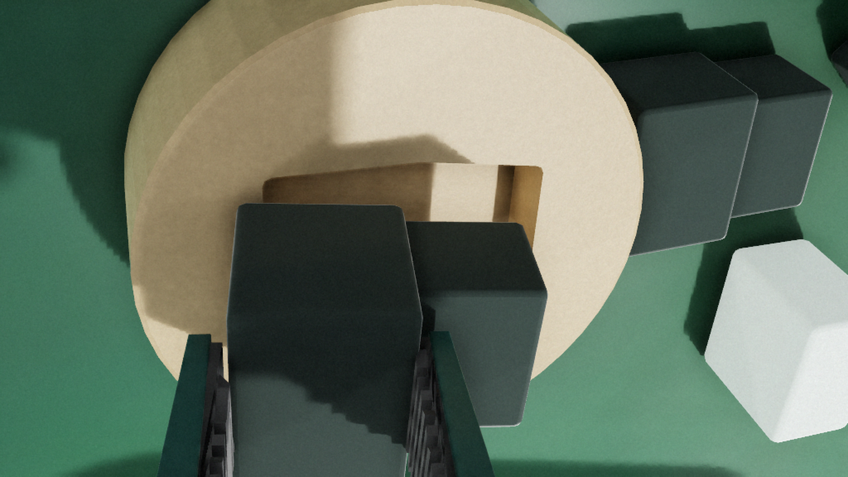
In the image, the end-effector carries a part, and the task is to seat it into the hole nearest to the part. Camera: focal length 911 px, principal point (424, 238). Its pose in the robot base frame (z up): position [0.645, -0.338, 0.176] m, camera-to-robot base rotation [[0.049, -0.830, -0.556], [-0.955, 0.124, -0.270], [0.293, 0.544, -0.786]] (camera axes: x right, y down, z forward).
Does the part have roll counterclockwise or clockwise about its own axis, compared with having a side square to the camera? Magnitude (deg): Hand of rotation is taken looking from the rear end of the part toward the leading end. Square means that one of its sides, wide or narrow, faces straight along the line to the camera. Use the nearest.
clockwise, 9 degrees
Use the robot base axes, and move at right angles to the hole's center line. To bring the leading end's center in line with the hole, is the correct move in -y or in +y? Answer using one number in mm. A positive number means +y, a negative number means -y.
-9.2
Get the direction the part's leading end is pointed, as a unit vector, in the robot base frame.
[0.00, -0.18, -0.98]
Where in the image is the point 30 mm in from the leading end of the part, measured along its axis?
(389, 379)
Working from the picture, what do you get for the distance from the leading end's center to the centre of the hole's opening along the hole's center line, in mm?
9.4 mm
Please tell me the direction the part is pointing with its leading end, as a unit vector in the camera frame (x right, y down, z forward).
[-0.12, -0.56, 0.82]
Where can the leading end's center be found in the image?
(378, 288)
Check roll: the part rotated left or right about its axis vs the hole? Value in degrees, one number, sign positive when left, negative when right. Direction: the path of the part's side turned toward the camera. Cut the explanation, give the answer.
-2
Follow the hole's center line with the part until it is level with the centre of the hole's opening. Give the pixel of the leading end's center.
(368, 264)
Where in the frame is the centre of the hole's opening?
(406, 255)
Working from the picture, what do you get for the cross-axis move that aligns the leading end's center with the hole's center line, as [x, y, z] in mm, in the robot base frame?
[1.3, -9.2, 0.0]
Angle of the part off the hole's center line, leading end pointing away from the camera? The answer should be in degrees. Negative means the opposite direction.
4
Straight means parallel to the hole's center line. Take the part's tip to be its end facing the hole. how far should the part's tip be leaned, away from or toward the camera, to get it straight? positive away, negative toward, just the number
-4°
